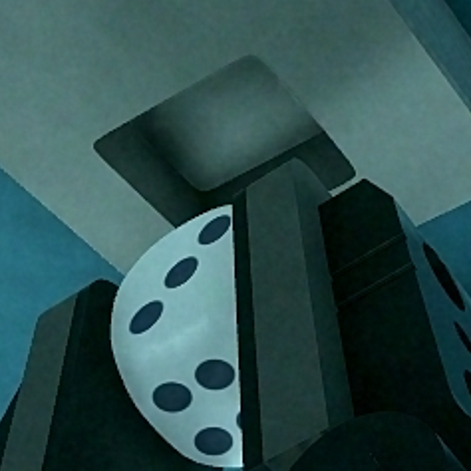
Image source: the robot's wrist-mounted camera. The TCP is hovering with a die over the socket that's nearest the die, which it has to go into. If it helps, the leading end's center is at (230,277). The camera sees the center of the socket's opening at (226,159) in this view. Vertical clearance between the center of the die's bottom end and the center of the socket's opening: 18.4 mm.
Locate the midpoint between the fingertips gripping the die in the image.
(227,343)
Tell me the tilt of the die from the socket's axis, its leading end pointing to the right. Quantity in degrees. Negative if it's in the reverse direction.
-1
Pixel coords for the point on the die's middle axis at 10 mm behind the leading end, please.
(234,339)
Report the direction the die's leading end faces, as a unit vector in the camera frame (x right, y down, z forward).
[-0.01, -0.44, 0.90]
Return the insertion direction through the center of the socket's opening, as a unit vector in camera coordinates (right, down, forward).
[-0.01, -0.62, 0.78]
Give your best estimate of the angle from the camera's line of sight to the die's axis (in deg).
37
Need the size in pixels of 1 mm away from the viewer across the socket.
6.3
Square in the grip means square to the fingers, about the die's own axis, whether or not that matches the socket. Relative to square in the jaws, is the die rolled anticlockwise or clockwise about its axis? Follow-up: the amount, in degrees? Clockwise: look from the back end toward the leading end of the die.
1° clockwise
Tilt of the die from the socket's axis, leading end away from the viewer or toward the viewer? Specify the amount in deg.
12° away
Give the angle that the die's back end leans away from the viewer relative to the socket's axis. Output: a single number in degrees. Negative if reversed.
-12
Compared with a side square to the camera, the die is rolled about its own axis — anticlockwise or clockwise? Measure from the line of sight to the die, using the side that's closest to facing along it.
anticlockwise
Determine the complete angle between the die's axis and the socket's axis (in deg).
12
